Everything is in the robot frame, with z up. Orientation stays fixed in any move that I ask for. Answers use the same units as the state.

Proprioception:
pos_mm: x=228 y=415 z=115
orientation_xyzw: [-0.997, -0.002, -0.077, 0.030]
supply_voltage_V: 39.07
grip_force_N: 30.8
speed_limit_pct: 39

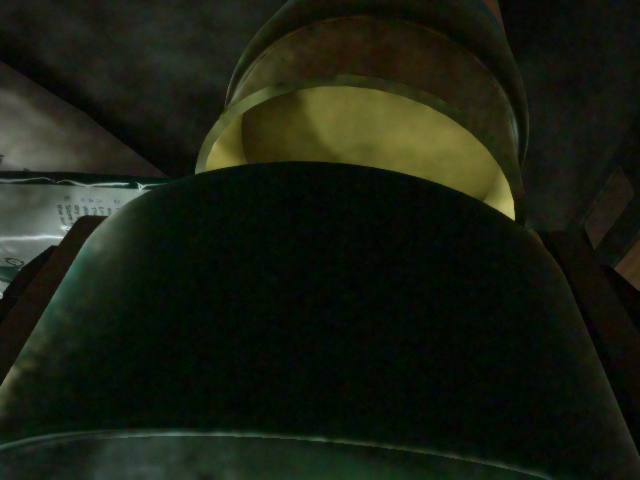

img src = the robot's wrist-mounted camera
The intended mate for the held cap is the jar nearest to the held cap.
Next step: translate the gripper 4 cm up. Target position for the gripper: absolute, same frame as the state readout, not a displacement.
x=228 y=415 z=155
